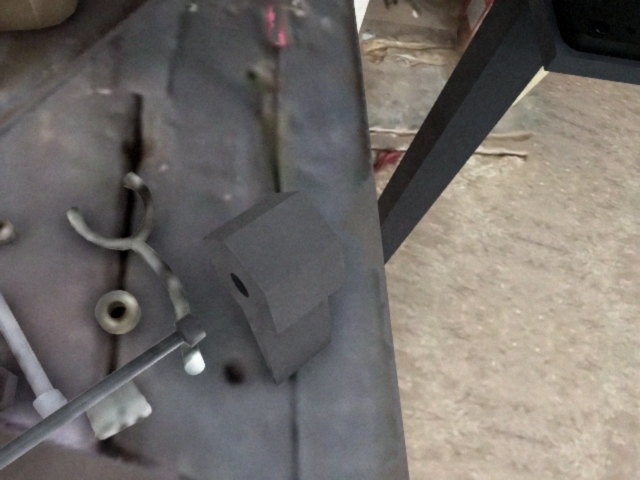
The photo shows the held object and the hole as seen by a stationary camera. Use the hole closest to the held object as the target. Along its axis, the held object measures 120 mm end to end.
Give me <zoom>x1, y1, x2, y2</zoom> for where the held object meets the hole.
<zoom>60, 220, 300, 460</zoom>
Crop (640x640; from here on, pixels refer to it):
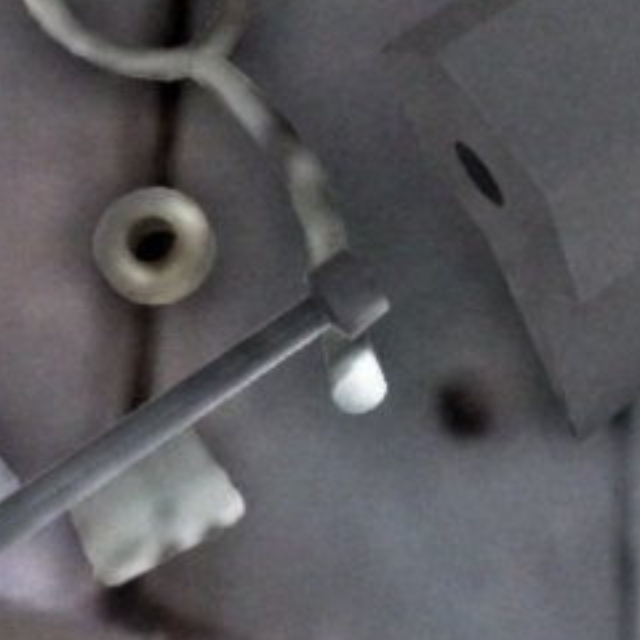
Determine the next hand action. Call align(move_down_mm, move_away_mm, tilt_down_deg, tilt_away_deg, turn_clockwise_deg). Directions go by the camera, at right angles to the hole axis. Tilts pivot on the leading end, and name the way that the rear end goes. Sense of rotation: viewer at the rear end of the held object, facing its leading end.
align(-2.0, 7.3, 0, 2, 0)
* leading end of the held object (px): [366, 277]
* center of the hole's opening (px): [478, 173]
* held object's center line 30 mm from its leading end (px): [72, 482]
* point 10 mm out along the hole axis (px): [399, 229]
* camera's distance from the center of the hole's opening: 14.8 cm
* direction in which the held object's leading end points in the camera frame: [0.74, -0.52, 0.44]
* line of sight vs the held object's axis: 80.1°
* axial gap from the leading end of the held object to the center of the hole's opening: 16.4 mm
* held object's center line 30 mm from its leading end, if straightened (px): [73, 483]
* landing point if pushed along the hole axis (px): [504, 179]
